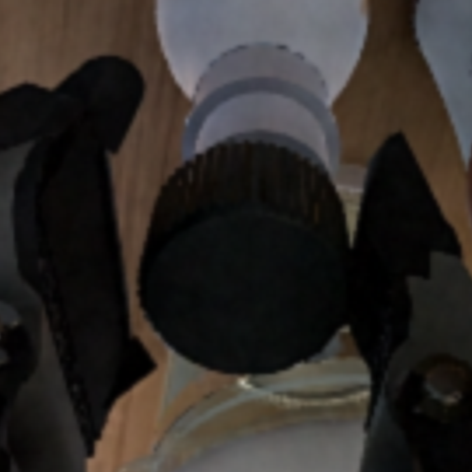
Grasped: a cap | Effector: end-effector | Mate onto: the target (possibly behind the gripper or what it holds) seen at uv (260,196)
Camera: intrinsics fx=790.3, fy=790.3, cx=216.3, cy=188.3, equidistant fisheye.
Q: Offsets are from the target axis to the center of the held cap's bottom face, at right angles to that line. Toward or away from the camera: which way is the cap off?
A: Toward the camera

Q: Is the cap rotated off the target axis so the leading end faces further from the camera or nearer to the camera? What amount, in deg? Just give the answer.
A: 0 degrees
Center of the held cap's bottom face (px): (248, 228)
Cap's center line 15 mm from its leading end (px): (246, 282)
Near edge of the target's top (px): (262, 129)
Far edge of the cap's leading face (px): (247, 305)
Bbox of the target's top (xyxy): [188, 130, 332, 256]
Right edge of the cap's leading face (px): (346, 230)
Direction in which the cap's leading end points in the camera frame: [0.05, -0.48, 0.87]
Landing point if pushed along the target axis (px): (250, 181)
